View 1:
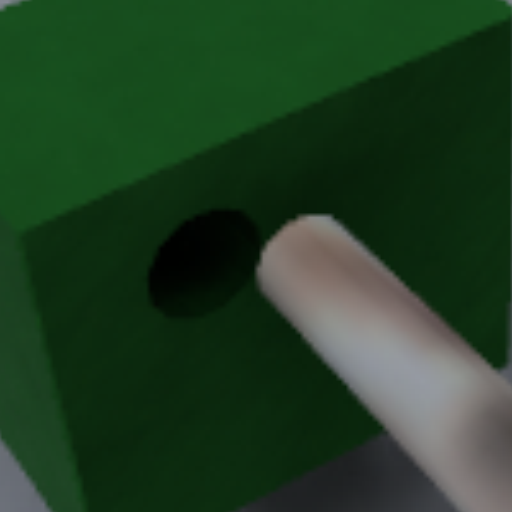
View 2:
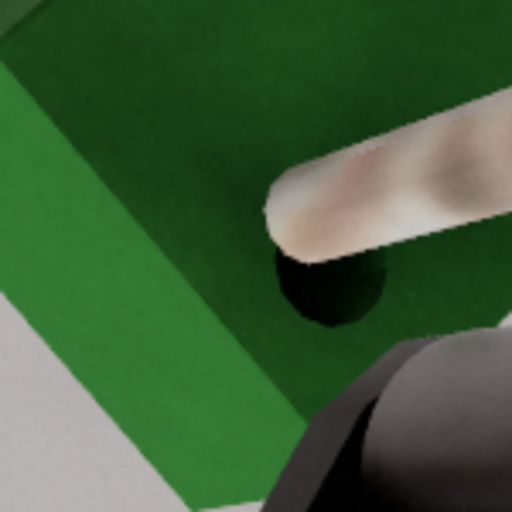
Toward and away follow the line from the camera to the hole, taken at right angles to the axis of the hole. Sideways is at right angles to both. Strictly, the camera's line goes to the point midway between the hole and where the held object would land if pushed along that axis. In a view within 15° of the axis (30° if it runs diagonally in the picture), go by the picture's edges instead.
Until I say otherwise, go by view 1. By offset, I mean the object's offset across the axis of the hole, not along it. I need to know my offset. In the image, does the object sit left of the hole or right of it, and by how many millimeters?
Right of it, 6.1 mm
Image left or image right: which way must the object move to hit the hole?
Image left
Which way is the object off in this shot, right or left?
It's off to the right.
